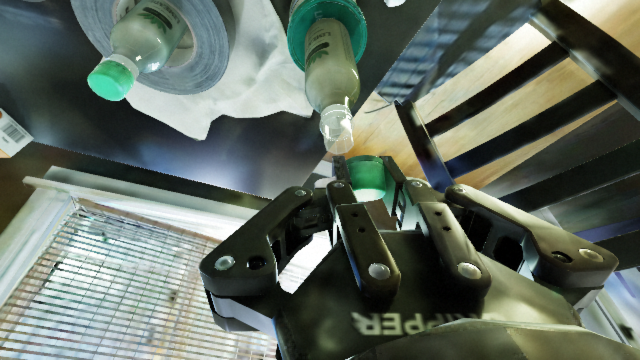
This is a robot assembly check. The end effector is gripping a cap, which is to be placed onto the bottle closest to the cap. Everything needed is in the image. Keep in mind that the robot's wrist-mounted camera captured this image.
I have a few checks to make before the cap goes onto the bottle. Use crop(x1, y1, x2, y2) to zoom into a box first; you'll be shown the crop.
crop(290, 90, 420, 220)
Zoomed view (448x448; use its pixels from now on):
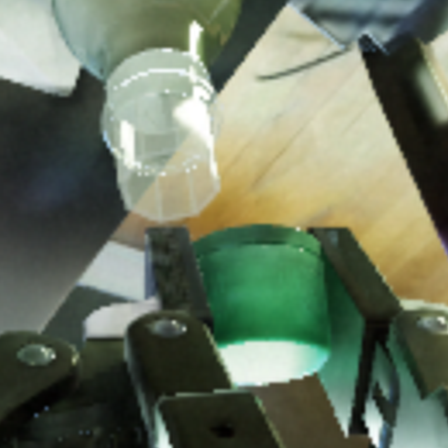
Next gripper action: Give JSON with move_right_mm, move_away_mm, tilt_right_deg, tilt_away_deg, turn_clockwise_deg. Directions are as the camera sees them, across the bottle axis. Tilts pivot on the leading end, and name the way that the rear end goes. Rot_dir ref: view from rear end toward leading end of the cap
{"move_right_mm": -13.0, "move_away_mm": 1.2, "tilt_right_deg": 4, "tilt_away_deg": -15, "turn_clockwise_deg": 0}
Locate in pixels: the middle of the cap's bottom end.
[250, 256]
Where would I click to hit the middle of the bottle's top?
[169, 185]
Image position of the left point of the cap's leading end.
[180, 262]
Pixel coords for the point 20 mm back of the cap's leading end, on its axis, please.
[258, 360]
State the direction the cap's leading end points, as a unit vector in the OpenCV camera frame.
[-0.01, -0.92, 0.39]
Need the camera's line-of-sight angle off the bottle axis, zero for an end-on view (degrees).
44 degrees
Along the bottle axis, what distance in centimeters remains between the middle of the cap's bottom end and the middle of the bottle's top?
2.27 cm
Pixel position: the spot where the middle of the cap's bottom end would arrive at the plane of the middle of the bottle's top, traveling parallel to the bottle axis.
[234, 170]
